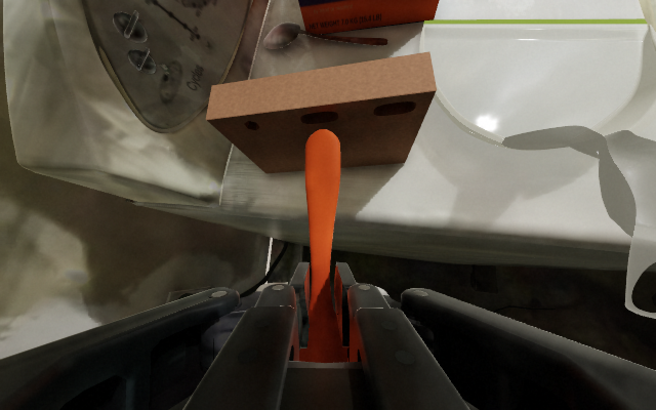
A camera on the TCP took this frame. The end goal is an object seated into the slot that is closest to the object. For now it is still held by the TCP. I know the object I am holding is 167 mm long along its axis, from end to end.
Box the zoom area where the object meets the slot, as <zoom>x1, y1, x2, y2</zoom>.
<zoom>250, 80, 440, 270</zoom>
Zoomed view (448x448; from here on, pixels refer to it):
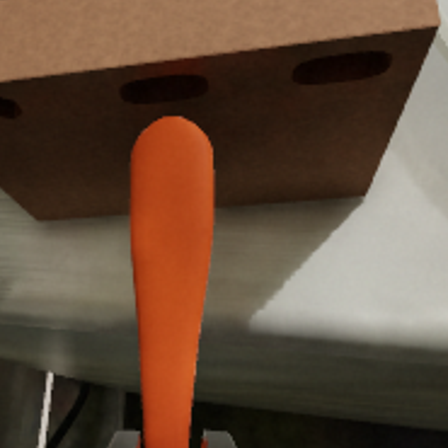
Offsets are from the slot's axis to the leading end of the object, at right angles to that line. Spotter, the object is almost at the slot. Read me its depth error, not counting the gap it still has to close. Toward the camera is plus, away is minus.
+4 mm
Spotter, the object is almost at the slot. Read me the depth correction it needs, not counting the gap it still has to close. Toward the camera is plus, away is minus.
-4 mm
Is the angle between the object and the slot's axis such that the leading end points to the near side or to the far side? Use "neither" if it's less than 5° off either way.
near side
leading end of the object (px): (171, 121)
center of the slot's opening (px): (163, 89)
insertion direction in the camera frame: [0.00, -0.96, 0.27]
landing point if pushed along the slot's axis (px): (171, 79)
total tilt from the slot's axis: 7°
